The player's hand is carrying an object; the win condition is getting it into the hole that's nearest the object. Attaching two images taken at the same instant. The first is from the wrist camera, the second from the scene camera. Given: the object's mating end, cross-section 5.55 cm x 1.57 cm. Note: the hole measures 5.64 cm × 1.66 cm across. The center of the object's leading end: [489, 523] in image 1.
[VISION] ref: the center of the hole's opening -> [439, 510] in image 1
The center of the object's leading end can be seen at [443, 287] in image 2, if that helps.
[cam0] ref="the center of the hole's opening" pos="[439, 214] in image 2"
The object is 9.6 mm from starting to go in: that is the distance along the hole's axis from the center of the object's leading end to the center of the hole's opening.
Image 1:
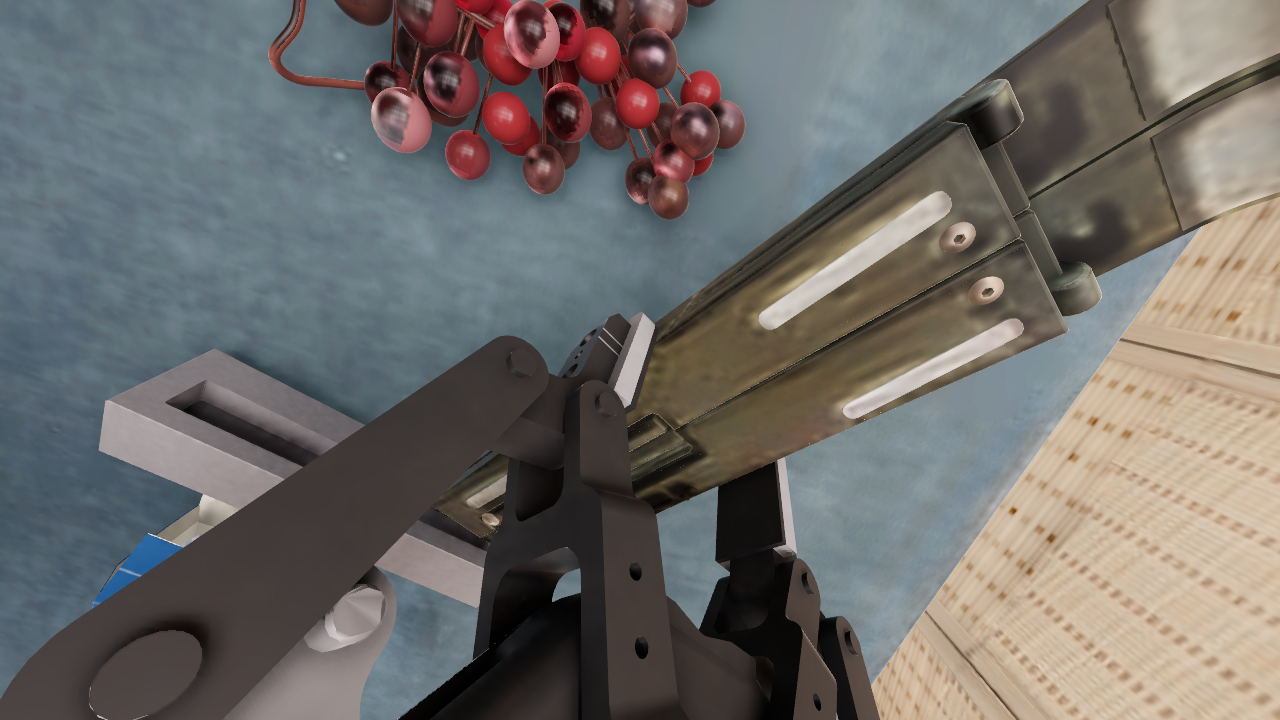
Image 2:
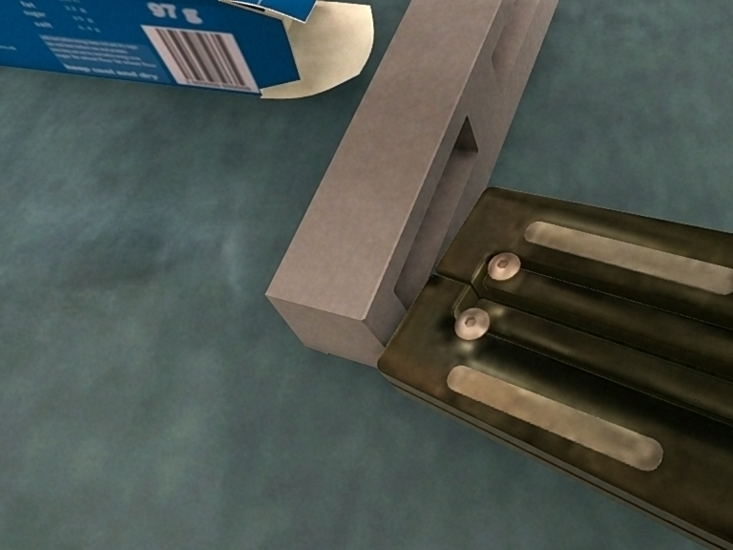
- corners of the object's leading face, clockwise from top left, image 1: [448, 475], [541, 540], [528, 570], [428, 504]
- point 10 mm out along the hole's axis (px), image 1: [448, 498]
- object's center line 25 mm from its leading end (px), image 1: [520, 505]
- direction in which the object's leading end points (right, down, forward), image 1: [-0.72, 0.51, 0.48]
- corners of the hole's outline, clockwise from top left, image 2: [467, 114], [479, 151], [411, 318], [392, 290]
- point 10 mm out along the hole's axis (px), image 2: [474, 220]
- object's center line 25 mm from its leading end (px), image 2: [531, 316]
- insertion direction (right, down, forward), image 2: [-0.86, -0.19, 0.48]
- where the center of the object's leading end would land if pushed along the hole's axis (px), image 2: [409, 279]
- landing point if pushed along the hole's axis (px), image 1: [479, 534]

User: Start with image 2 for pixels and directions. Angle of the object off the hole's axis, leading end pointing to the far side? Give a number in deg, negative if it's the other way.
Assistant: +13

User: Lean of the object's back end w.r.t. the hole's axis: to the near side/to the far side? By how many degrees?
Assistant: 13° to the near side

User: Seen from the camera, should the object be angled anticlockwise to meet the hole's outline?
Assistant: Yes

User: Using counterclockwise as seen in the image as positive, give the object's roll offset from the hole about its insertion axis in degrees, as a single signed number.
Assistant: -2

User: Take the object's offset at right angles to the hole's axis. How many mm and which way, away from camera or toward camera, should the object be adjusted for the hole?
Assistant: 11.5 mm away from the camera.

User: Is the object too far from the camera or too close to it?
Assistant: Too close to the camera, by 11.5 mm.

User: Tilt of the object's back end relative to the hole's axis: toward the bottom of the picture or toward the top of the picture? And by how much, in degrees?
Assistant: 4° down

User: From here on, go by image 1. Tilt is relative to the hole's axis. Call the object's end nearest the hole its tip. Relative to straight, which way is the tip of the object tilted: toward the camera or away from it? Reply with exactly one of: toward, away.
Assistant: away

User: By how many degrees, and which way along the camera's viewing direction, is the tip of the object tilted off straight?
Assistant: 7° away from the camera
